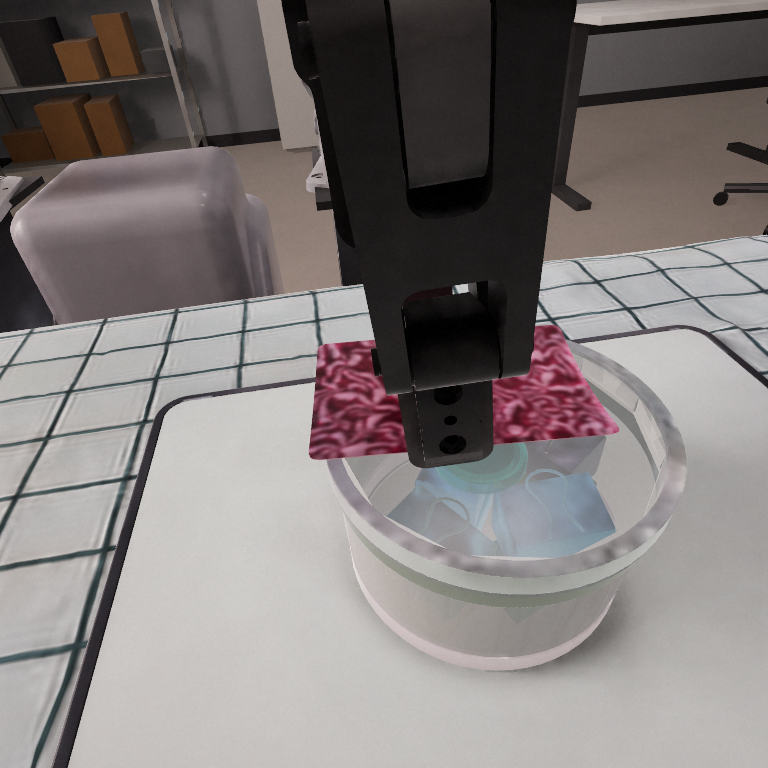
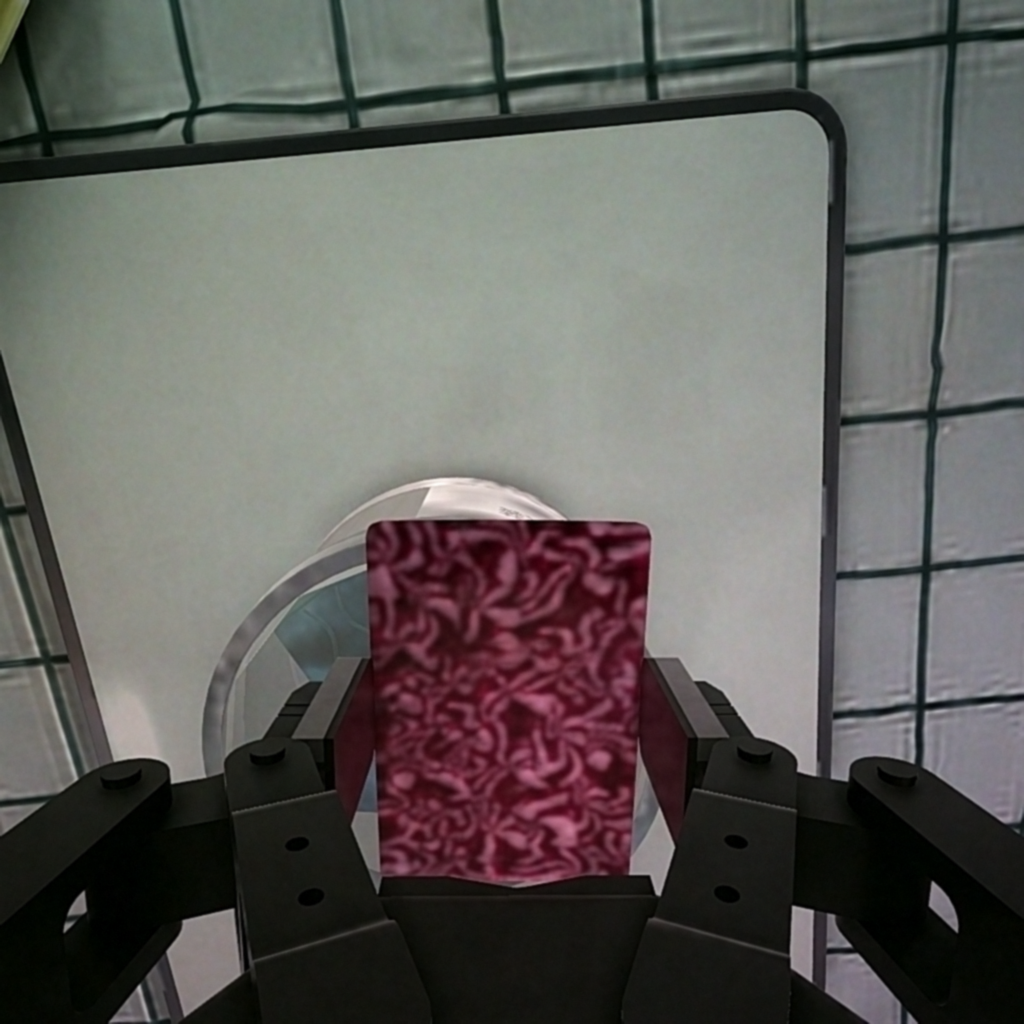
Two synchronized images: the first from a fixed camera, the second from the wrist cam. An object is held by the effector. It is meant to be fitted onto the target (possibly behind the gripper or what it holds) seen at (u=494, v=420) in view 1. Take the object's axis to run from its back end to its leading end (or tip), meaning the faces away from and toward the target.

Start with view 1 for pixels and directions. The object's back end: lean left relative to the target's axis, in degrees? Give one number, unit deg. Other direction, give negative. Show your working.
Leading end at (450, 390)
10 mm back along its center line: (451, 365)
If it were straight, that would be at (450, 365)
The difference has a component of 0.3 px right
At about 3.29 px/mm, that's 0.3 / 3.29 = 0.1 mm
Its back end leans asin(0.1 / 10) = 1° that way, so its leading end points left
So: -1
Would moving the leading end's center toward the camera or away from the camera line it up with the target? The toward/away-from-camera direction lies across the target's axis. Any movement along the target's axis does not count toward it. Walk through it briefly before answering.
View 1: leading end at (450, 390), target at (494, 420)
View 2: leading end at (504, 713), target at (439, 756)
Let g be the gap along the axis, d the offset away from view 1's camera, and s the offset to the right in view 1
s ≈ -13.9 mm
In view 1 it looks 7.7 mm out along the axis: 0.74 g + 0.67 d + 0.04 s = 7.7
In view 2 it looks 12.7 mm across the axis (right is positive): 0.99 d - 0.1 s = 12.7
Solving: g = 0.8 mm, d = 11.4 mm
So: toward
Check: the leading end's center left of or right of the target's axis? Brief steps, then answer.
Leading end at (450, 390), target at (494, 420)
Gap along the axis ≈ 0.9 mm
Pushed straight on, it lands at (450, 392)
Its miss has a component of 45.8 px left
Scale that way ≈ 3.29 px/mm
Offset = 45.8 / 3.29 = 13.9 mm
So: left
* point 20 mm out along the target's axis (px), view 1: (499, 366)
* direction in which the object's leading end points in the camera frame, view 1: [0.05, 0.78, 0.63]
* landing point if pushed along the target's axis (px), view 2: (504, 710)
